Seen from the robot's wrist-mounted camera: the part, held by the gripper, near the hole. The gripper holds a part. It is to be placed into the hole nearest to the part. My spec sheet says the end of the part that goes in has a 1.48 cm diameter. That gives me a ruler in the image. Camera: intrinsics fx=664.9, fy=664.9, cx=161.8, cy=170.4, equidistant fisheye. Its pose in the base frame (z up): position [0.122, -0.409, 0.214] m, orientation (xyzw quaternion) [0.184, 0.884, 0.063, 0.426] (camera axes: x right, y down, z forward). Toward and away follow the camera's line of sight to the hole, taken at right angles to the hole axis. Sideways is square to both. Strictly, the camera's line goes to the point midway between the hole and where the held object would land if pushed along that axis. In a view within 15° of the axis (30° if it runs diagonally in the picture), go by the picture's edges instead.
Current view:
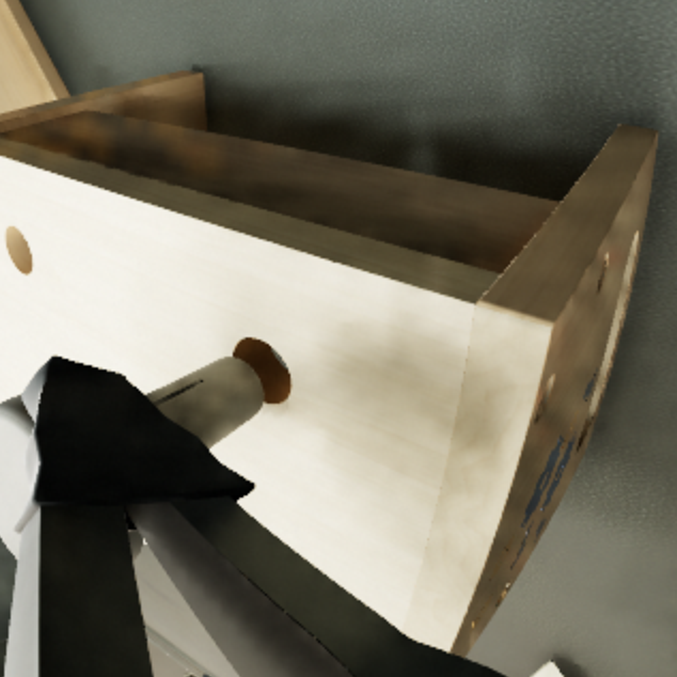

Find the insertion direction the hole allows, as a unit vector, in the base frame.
[0.00, 0.00, -1.00]

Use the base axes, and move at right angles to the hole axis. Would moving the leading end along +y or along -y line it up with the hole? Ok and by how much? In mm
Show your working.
Move toward the bottom of the picture ≈ 0.2 mm, along [-0.36, 0.93, 0.00]
Move to the far side ≈ -6.1 mm, along [0.93, 0.36, 0.00]
y: 0.2 × 0.93 + -6.1 × 0.36 = -2.0 mm
=> -y, 2.0 mm

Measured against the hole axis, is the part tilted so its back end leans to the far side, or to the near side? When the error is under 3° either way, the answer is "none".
near side

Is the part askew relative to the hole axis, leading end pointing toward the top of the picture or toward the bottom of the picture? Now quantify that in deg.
down, 3°

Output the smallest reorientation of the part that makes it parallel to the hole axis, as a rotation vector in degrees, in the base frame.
[-6, 8, 0]

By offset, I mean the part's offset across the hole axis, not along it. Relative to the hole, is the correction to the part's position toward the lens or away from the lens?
Toward the lens

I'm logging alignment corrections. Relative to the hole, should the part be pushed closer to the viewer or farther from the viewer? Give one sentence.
It should be pushed closer to the viewer.

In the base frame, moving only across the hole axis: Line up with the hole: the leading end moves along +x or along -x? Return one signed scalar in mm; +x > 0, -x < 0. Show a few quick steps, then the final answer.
Move toward the bottom of the picture ≈ 0.2 mm, along [-0.36, 0.93, 0.00]
Move to the far side ≈ -6.1 mm, along [0.93, 0.36, 0.00]
x: 0.2 × -0.36 + -6.1 × 0.93 = -5.7 mm
=> -5.7

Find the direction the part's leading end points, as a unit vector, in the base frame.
[0.14, 0.10, -0.99]

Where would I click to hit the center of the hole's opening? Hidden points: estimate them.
[261, 371]

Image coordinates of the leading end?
[236, 387]

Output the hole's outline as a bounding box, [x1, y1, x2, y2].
[233, 337, 291, 404]

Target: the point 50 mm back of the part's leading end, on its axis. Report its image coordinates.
[48, 493]

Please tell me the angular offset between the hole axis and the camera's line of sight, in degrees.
52°

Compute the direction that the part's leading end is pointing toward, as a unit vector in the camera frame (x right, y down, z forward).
[0.68, -0.13, 0.72]

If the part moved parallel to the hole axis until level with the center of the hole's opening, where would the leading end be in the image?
[246, 381]
